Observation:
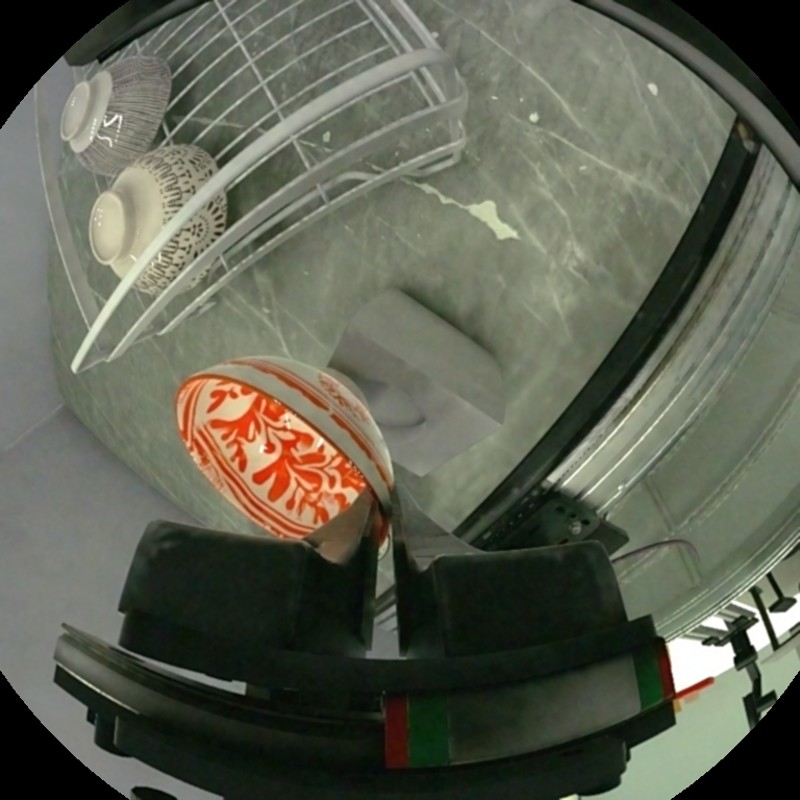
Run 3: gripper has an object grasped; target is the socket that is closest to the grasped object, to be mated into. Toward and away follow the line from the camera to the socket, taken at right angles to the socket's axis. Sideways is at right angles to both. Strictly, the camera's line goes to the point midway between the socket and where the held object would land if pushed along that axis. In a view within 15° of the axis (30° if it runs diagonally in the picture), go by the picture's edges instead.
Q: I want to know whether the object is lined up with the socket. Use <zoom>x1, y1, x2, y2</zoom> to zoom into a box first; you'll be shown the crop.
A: <zoom>190, 300, 520, 630</zoom>
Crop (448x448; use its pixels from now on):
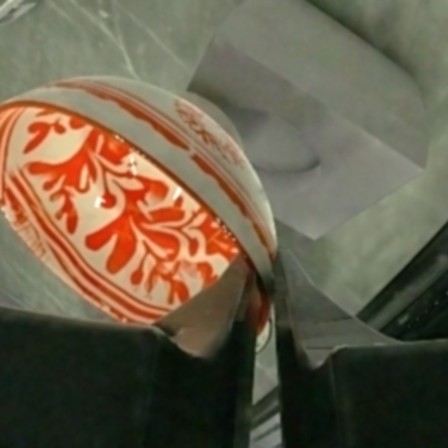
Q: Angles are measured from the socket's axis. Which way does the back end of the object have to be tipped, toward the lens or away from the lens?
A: Away from the lens
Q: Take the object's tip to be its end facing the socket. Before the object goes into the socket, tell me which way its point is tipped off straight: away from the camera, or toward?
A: Away
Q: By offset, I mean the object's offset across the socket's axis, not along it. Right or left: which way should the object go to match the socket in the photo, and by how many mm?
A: Right, 27.9 mm
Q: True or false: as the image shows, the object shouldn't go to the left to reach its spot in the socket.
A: True
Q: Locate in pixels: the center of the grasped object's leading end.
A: (192, 138)
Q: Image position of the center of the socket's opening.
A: (259, 154)
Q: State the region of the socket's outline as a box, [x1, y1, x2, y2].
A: [201, 107, 320, 194]
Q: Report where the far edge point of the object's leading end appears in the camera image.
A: (177, 170)
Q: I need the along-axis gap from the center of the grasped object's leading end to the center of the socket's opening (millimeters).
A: 6.8 mm
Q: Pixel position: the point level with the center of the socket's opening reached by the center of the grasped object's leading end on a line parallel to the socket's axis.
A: (199, 127)
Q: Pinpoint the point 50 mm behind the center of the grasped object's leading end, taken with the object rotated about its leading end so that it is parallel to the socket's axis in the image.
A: (133, 237)
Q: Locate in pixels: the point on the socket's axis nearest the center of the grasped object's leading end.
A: (253, 167)
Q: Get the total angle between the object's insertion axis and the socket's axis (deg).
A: 10°
